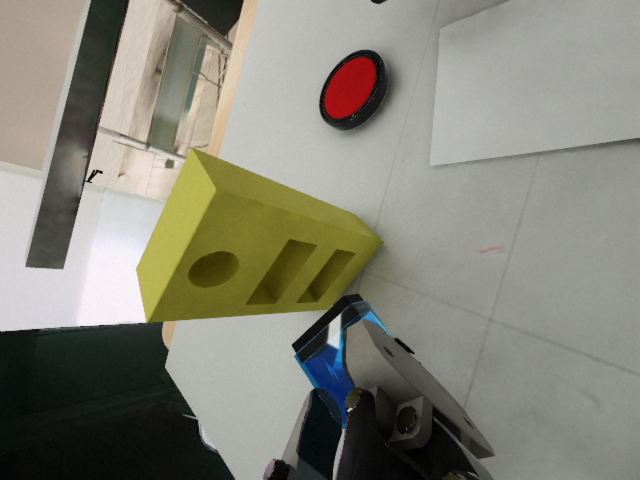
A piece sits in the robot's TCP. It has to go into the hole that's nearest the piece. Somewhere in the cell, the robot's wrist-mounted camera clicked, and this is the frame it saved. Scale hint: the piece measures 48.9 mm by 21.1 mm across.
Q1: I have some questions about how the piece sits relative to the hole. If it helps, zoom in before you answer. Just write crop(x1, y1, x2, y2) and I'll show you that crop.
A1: crop(180, 210, 350, 380)
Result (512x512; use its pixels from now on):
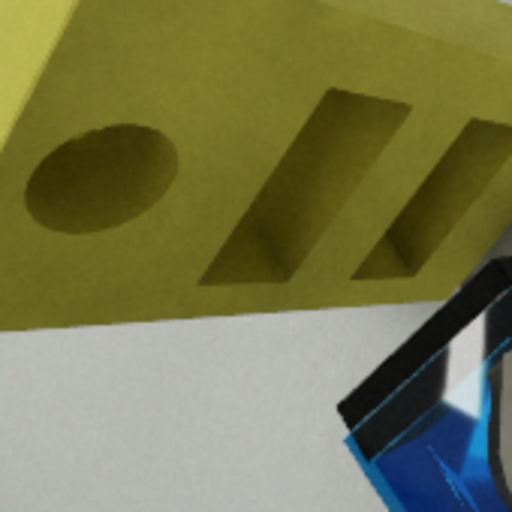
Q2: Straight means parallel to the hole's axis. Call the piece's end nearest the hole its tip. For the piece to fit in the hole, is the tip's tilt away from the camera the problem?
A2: No
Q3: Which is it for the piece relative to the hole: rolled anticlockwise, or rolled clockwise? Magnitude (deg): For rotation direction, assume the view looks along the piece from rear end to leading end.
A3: Clockwise, 2.3°
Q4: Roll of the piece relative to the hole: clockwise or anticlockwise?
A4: Clockwise
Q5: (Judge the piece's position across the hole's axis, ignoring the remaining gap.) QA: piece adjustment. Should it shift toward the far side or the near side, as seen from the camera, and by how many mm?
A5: Near side, 13.4 mm
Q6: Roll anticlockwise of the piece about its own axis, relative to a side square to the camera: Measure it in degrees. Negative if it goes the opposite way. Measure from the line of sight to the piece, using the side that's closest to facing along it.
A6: +31.7
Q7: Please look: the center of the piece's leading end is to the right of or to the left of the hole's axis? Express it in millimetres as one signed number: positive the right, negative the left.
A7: +6.6
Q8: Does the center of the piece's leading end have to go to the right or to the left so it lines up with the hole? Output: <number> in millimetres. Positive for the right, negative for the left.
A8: -6.6
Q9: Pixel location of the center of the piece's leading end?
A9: (433, 326)
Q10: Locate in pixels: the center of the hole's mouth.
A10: (306, 195)
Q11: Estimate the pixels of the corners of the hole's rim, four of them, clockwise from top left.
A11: (329, 87), (415, 105), (287, 282), (195, 285)
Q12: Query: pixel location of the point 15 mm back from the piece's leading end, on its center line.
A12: (478, 394)
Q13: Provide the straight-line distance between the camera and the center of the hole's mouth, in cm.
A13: 16.6 cm
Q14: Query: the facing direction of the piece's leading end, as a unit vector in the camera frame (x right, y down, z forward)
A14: [-0.55, -0.72, 0.43]
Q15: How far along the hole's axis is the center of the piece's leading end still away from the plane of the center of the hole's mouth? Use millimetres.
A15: 32.9 mm
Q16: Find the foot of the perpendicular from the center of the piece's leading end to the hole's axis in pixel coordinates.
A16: (388, 323)
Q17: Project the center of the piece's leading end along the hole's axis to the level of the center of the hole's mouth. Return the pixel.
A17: (352, 206)
